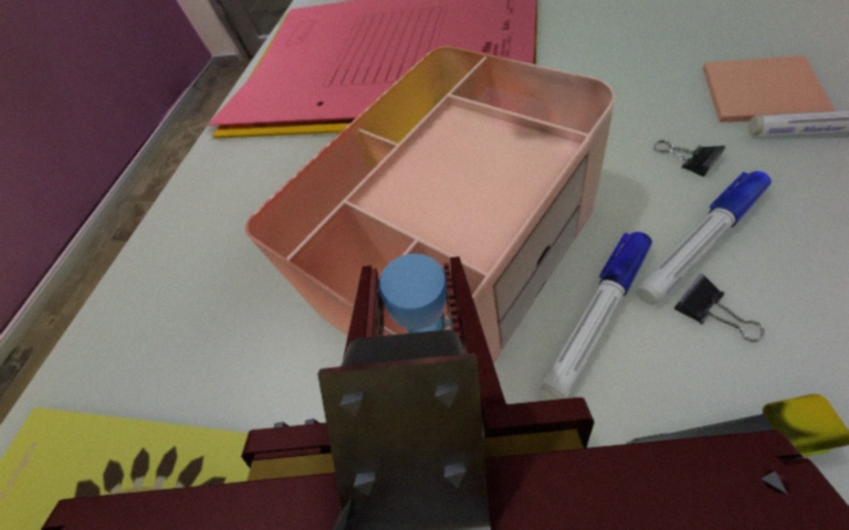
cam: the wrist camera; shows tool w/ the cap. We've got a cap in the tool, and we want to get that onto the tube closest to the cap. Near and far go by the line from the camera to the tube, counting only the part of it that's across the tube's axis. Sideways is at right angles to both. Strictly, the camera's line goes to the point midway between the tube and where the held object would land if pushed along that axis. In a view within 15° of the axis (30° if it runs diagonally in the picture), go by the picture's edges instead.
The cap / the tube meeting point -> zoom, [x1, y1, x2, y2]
[350, 240, 490, 380]
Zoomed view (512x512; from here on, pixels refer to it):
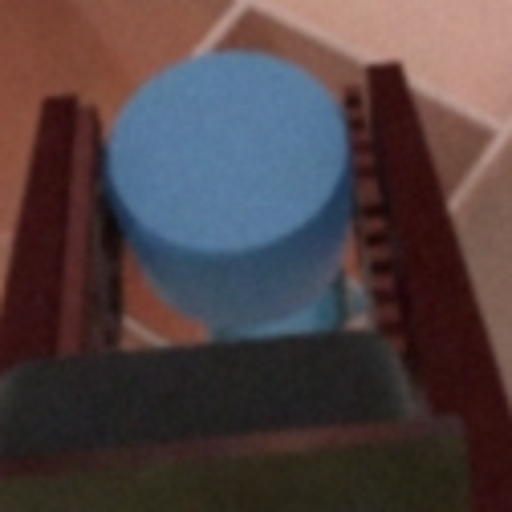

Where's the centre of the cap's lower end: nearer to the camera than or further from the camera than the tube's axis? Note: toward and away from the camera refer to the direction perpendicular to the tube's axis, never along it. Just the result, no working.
nearer

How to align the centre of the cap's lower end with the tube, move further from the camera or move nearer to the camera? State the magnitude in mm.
3 mm further

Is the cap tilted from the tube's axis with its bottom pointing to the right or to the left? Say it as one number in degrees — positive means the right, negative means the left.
-7

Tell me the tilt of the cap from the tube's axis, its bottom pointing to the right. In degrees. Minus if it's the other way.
-7

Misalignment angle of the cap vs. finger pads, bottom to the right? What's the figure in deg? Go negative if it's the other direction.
0
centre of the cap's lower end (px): (242, 238)
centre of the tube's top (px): (276, 303)
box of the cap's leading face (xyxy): [138, 150, 348, 334]
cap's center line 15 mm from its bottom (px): (232, 174)
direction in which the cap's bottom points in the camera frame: [0.06, 0.57, 0.82]
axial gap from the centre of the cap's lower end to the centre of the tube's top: 25 mm
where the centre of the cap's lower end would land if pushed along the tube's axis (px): (279, 321)
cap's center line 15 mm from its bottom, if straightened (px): (216, 178)
